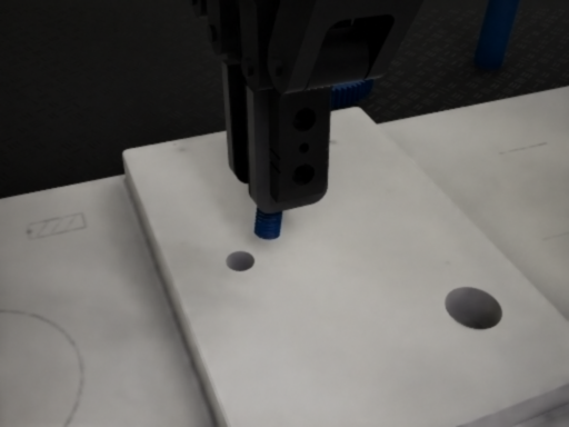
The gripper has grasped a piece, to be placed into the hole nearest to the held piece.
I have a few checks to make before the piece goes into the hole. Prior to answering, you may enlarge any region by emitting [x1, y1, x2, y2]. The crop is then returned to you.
[200, 190, 320, 310]
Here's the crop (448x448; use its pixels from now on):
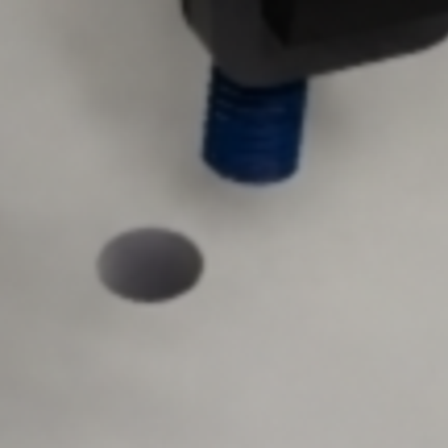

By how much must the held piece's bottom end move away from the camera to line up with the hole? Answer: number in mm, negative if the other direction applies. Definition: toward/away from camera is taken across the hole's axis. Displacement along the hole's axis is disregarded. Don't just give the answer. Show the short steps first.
Bottom at (249, 161), hole at (149, 263)
Gap along the axis ≈ 9.5 mm
Pushed straight in, it lands at (247, 243)
Its miss has a component of 20.5 px farther from the camera
Scale that way ≈ 8.04 px/mm
Offset = 20.5 / 8.04 = 2.5 mm
Answer: -2.5

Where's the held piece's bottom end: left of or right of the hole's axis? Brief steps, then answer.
Bottom at (249, 161), hole at (149, 263)
Gap along the axis ≈ 9.5 mm
Pushed straight in, it lands at (247, 243)
Its miss has a component of 97.6 px right
Scale that way ≈ 11.61 px/mm
Offset = 97.6 / 11.61 = 8.4 mm
Answer: Right

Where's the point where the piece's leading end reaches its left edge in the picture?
(200, 158)

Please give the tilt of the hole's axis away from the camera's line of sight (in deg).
46

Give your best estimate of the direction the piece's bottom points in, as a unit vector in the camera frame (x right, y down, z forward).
[-0.09, 0.88, 0.47]

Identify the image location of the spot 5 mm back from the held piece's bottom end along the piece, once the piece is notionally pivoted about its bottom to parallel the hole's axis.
(250, 116)
